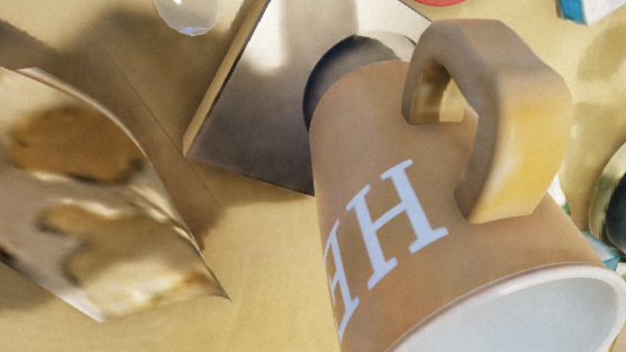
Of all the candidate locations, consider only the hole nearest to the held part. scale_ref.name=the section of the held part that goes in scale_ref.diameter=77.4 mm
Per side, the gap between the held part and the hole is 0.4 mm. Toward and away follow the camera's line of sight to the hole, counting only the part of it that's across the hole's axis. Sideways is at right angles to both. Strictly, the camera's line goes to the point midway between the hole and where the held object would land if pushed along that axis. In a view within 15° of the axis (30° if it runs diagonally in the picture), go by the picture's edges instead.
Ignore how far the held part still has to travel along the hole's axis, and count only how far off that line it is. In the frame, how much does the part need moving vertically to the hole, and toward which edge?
5.5 mm, toward the top edge

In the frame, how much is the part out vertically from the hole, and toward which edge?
5.5 mm, toward the bottom edge

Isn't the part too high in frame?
No

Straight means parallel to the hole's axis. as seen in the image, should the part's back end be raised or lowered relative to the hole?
it should be raised.
